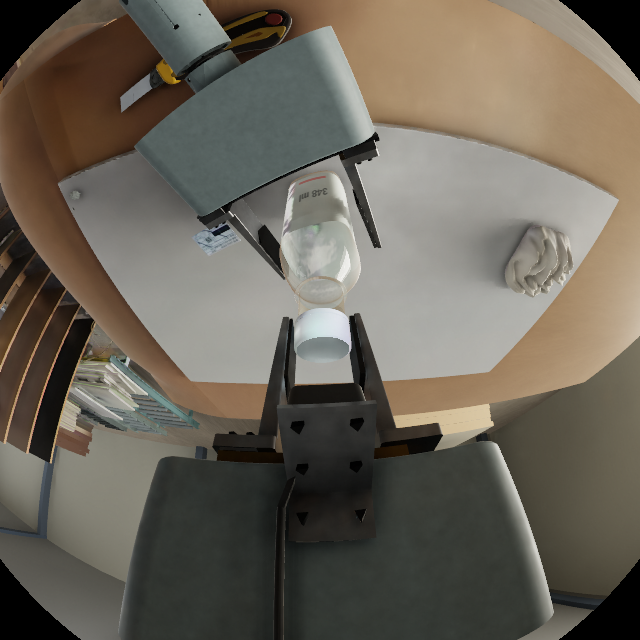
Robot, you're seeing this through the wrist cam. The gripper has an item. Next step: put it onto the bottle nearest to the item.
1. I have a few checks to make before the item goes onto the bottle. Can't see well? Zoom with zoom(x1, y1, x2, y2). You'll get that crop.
zoom(280, 270, 380, 370)
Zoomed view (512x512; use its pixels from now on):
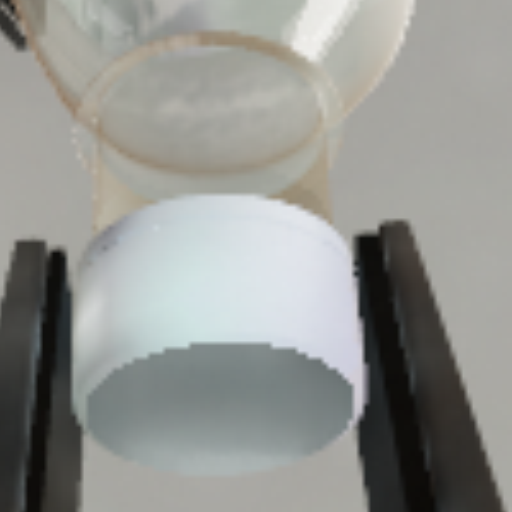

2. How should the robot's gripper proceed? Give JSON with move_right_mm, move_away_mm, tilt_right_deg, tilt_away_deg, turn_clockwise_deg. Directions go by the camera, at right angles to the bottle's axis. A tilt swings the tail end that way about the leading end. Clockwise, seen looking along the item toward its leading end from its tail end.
{"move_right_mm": 0.0, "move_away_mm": 0.1, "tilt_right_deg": -1, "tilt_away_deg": -1, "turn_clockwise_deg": 0}

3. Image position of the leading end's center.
x=214, y=280

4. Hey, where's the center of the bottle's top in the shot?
x=213, y=241

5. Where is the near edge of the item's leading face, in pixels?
x=212, y=194

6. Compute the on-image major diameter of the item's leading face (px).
279 px

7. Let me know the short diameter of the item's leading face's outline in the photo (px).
159 px

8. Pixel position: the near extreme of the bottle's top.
x=211, y=162

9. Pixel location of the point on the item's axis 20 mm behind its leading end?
x=220, y=410

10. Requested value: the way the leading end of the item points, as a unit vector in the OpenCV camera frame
[-0.03, -0.81, 0.58]

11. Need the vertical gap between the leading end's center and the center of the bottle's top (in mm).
6.7 mm

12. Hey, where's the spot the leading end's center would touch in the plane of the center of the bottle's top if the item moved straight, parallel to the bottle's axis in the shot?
x=213, y=240

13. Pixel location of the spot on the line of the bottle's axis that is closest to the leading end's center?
x=214, y=280

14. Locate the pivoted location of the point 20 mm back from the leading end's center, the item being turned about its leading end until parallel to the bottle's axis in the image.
x=218, y=409

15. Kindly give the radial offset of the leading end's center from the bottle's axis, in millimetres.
0.1 mm
